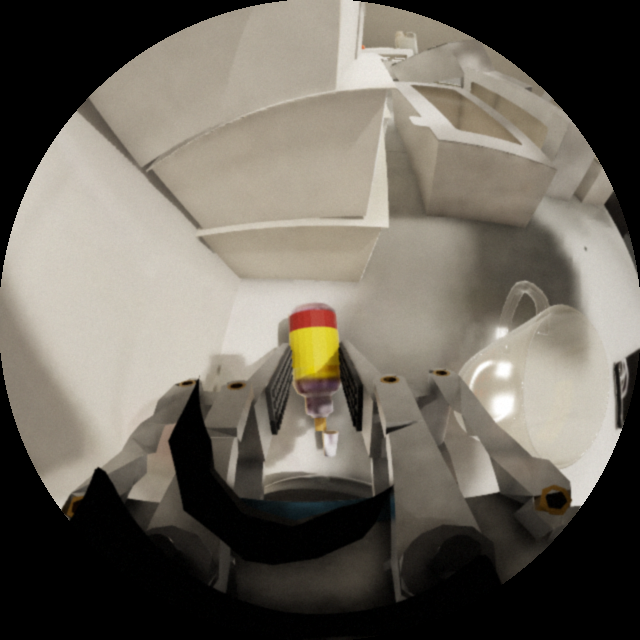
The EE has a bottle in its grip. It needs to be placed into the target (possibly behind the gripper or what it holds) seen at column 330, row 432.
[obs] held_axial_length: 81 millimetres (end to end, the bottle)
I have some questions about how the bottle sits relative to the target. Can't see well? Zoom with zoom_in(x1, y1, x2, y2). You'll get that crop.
zoom_in(270, 370, 370, 470)
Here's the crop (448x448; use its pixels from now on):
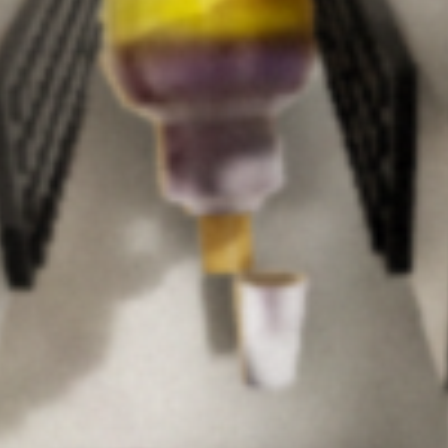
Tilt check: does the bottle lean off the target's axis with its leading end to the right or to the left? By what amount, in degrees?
Right, 5.3 degrees
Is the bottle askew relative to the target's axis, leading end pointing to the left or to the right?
Right
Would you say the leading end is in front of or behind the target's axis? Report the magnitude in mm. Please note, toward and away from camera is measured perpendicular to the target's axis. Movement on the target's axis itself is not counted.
Unclear from this view: somewhere between 8 mm in front and 4 mm behind. A closer look or another angle would help.
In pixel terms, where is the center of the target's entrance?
(270, 278)
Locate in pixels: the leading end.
(228, 268)
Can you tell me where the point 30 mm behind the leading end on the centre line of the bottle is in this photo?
(212, 64)
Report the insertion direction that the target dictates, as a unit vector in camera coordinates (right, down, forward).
[-0.01, 0.97, -0.25]
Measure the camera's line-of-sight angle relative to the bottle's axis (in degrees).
78.4 degrees
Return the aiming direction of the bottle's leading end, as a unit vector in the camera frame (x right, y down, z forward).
[0.08, 0.95, -0.29]
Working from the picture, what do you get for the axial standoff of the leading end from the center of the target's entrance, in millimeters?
2 mm
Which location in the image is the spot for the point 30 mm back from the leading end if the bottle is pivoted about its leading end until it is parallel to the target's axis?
(231, 63)
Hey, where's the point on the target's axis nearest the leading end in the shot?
(270, 263)
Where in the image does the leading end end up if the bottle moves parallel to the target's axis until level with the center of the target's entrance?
(228, 284)
